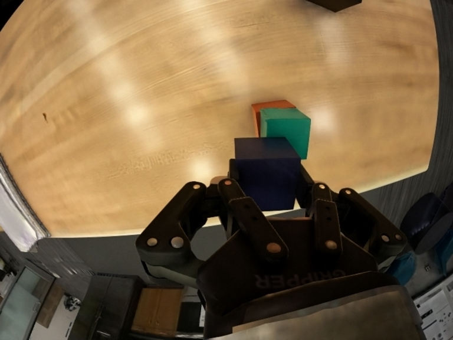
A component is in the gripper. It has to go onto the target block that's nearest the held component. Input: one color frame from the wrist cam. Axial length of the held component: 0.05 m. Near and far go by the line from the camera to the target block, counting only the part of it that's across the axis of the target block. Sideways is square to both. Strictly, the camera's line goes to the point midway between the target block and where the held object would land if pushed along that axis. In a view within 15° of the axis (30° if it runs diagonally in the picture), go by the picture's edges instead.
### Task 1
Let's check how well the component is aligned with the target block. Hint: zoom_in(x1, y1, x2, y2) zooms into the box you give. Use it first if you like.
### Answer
zoom_in(150, 100, 350, 300)
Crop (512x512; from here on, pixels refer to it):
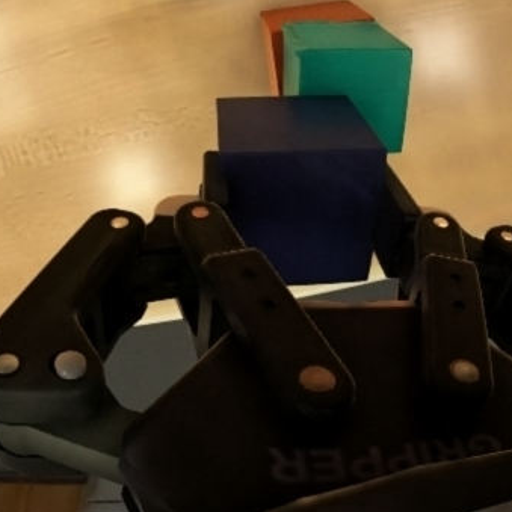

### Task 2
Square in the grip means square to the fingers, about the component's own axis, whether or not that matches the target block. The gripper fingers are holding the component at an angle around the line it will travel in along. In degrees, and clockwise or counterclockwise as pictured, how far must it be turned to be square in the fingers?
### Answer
6 degrees, clockwise

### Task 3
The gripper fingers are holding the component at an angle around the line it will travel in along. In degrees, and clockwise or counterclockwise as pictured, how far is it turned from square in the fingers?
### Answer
6 degrees, counterclockwise

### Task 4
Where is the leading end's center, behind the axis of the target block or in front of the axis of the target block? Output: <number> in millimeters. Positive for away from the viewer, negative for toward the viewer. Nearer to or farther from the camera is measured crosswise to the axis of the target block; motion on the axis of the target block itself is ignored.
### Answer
+6.2

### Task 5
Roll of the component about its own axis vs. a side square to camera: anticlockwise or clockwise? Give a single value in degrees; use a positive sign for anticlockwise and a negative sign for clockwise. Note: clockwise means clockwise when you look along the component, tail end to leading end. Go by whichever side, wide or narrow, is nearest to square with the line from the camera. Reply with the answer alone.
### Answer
-16

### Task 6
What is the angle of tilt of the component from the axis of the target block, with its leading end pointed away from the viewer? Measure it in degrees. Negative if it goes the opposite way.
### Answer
+1

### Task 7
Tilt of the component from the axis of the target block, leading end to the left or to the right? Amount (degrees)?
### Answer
left, 1°

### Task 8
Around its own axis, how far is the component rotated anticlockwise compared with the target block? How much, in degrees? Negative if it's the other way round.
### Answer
-1
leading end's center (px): (281, 155)
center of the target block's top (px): (353, 104)
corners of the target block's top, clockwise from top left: (294, 48), (413, 48), (402, 154), (293, 158)
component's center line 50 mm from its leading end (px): (301, 225)
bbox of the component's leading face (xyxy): [216, 94, 347, 211]
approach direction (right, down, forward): [0.02, -0.49, 0.87]
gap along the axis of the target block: 1.9 mm
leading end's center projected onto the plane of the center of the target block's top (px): (281, 153)
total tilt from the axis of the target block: 1°
